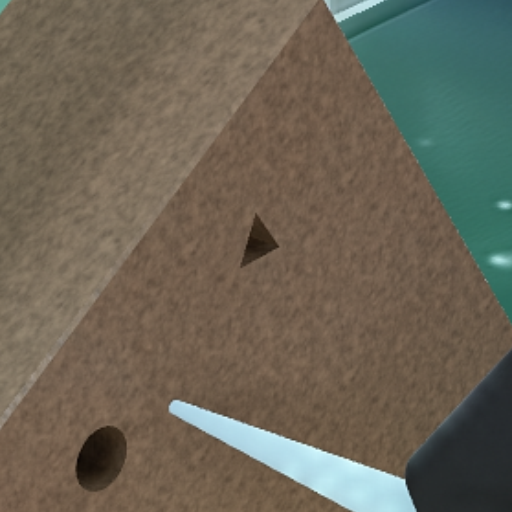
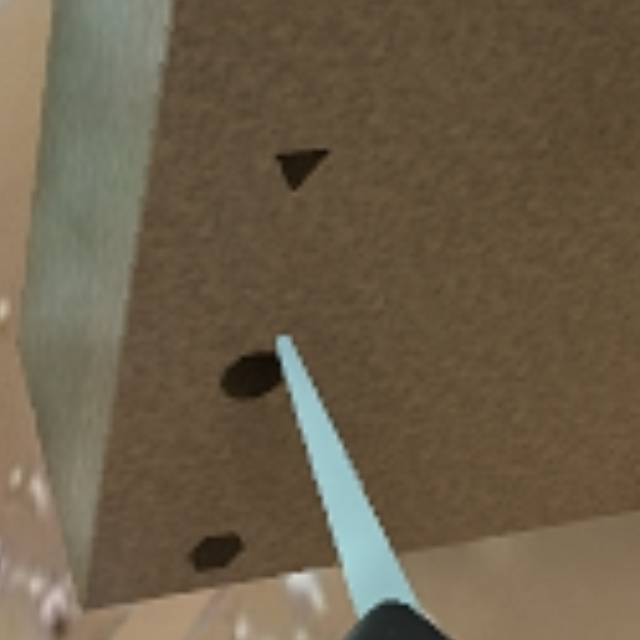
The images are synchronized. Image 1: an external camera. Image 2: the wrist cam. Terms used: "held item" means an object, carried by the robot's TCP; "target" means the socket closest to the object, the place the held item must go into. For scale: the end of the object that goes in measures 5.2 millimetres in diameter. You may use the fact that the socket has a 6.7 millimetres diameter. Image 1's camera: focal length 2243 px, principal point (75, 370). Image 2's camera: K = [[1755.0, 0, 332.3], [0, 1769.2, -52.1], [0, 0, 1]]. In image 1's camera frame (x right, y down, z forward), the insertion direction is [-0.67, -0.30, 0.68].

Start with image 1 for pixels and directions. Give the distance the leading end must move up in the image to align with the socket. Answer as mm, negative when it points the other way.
-7.4
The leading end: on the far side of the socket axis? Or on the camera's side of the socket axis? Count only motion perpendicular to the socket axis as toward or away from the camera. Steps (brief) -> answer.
Image 1: leading end at (174, 406), socket at (101, 458)
Image 2: leading end at (283, 340), socket at (253, 376)
Let g be the gap along the axis, d the offset away from image 1's camera, and s the offset downward in image 1
s ≈ -7.4 mm
In image 1 it looks 4.2 mm out along the axis: 0.75 g + 0.66 d + 0.02 s = 4.2
In image 2 it looks 3.6 mm across the axis (right is positive): 1.0 d - 0.08 s = 3.6
Solving: g = 3.2 mm, d = 3.0 mm
Answer: Far side
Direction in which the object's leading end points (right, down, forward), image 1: [-0.67, -0.30, 0.68]
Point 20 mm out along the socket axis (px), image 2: (317, 552)
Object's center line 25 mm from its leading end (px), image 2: (372, 573)
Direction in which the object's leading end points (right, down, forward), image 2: [-0.31, -0.58, 0.75]
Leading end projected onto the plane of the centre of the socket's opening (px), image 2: (273, 316)
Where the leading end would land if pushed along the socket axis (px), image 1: (152, 397)
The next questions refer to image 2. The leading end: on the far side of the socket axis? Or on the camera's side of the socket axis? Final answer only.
Camera's side
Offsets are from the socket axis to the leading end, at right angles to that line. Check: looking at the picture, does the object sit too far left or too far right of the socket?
Too far right
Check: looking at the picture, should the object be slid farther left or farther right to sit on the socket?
Farther left
